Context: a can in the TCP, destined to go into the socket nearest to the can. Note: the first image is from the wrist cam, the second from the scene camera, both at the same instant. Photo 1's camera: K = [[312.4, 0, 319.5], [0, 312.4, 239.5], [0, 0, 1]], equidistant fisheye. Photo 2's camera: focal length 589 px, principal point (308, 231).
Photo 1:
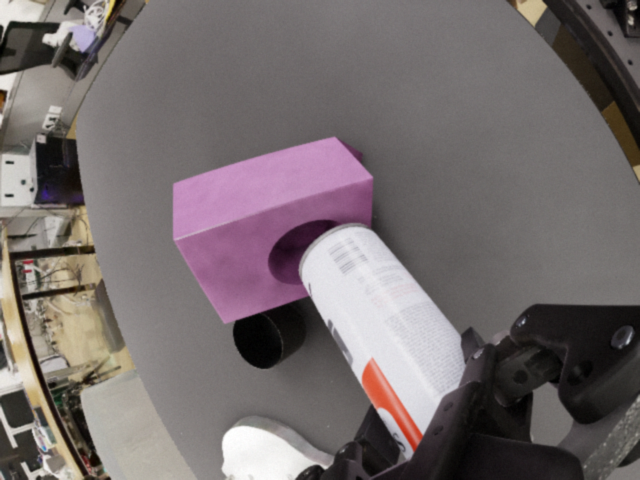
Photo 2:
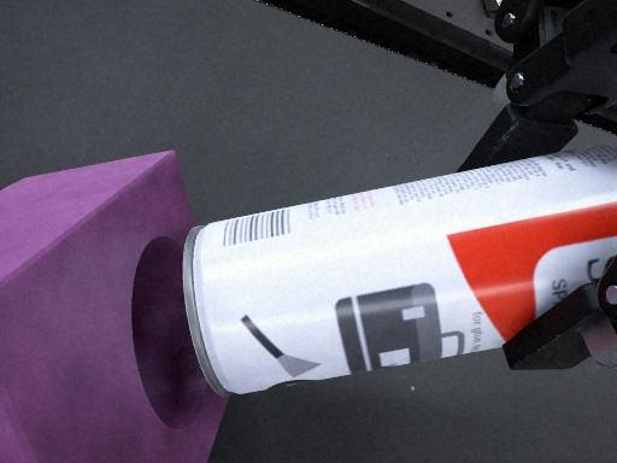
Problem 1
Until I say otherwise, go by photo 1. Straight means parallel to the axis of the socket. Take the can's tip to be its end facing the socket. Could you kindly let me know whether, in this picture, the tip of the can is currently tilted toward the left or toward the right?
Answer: The tip is tilted toward the left.

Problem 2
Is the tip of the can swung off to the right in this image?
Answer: No.

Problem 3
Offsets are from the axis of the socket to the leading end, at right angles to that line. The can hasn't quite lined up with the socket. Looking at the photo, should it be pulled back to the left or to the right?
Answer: It should be pulled back to the left.

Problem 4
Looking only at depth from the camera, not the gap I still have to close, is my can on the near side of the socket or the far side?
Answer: It's on the far side.

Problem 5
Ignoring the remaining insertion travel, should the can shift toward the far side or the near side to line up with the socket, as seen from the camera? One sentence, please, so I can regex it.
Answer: It should shift toward the near side.

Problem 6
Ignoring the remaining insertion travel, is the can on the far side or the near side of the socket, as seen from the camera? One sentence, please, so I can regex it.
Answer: It is on the far side.
